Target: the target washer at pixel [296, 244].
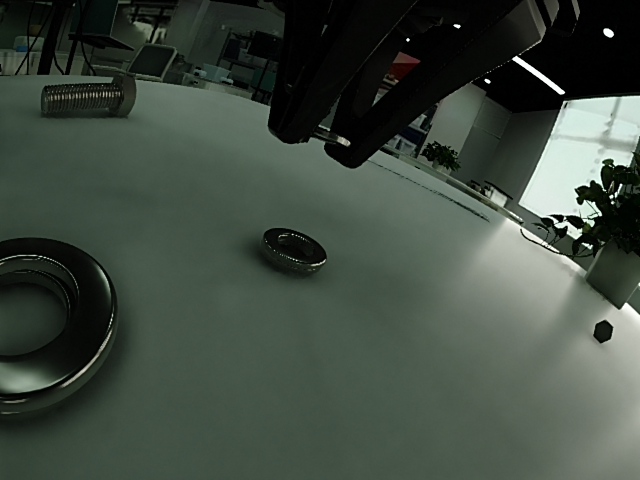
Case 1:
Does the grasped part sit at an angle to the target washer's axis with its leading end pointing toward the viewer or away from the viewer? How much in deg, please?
9° toward
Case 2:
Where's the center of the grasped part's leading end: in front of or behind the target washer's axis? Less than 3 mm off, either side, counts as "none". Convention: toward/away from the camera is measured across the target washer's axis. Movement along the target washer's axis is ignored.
behind
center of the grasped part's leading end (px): (317, 136)
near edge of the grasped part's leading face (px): (317, 133)
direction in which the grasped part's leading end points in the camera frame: [-0.36, 0.90, 0.24]
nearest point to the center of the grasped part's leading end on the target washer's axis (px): (336, 147)
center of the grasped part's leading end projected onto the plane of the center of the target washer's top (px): (282, 225)
